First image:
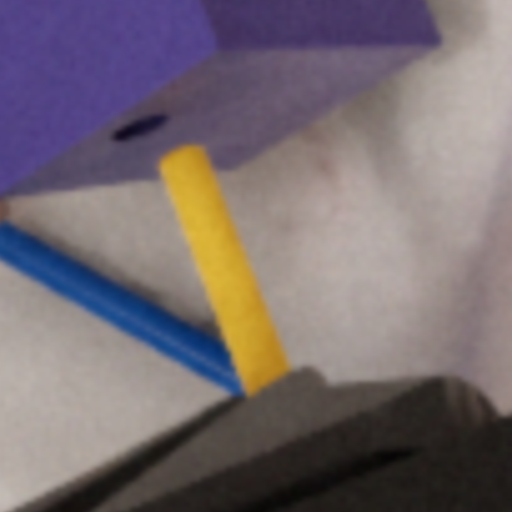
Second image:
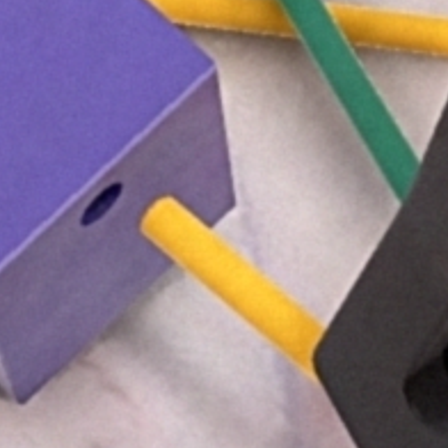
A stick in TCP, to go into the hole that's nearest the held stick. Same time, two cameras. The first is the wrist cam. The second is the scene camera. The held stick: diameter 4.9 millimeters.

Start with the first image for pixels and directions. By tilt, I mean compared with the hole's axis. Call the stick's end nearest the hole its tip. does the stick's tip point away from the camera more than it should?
yes

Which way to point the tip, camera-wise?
Toward the camera.

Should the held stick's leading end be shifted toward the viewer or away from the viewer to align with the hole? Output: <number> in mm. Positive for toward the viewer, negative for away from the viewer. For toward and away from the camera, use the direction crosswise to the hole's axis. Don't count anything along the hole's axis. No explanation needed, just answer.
-2
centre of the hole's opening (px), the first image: [140, 127]
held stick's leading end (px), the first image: [180, 154]
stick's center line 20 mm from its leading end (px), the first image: [253, 341]
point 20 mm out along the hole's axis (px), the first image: [211, 312]
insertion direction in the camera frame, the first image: [-0.38, -0.88, 0.27]
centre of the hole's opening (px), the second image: [101, 204]
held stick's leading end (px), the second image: [154, 212]
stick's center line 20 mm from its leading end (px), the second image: [294, 332]
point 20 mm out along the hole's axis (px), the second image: [234, 332]
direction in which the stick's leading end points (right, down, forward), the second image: [-0.69, -0.63, 0.36]
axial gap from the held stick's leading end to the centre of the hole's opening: 5 mm
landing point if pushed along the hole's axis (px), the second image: [124, 184]
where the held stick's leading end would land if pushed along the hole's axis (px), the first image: [164, 113]

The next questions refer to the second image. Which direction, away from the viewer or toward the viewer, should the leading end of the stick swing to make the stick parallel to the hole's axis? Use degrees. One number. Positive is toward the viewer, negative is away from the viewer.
2

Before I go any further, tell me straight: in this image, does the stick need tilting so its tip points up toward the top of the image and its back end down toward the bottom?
Yes
